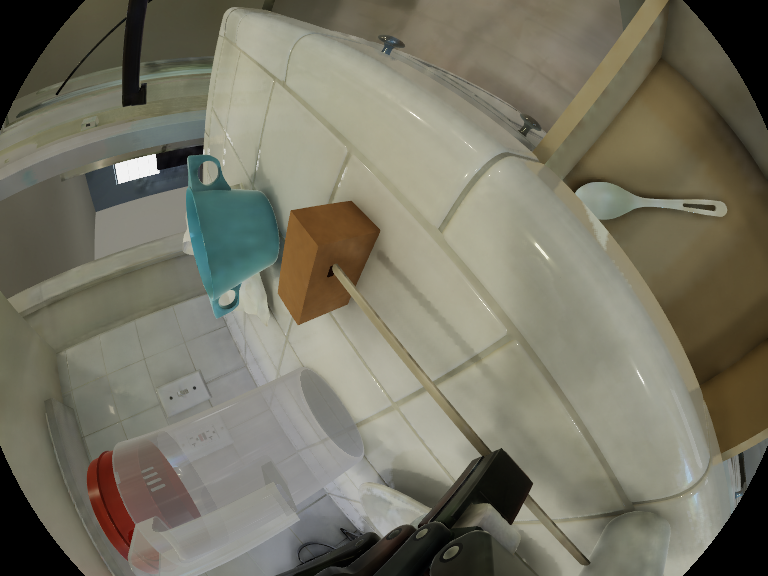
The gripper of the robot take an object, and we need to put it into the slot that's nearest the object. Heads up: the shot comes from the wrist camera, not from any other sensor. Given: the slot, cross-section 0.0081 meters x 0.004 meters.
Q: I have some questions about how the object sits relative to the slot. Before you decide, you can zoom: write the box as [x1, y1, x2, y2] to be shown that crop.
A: [290, 230, 390, 330]
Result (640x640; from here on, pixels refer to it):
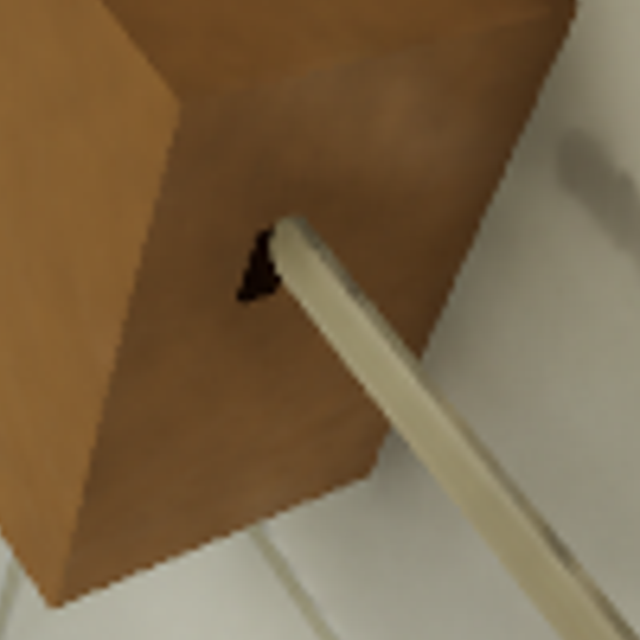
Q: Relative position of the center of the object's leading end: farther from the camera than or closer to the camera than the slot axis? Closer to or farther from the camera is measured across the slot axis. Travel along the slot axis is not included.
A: Closer
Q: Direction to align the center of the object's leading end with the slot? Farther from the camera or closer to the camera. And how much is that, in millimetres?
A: 8.0 mm farther
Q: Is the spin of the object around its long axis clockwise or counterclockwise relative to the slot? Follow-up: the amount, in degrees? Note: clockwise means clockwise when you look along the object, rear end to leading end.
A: Can't tell exactly from this view: probably between 17 degrees clockwise and 21 degrees counterclockwise. I'd look again from closer, or from another side.
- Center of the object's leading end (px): (280, 232)
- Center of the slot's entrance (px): (268, 263)
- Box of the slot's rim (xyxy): [236, 222, 299, 303]
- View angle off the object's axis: 59 degrees
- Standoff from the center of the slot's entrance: 3.2 mm
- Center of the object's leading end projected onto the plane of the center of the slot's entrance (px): (255, 200)
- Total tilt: 1 degree
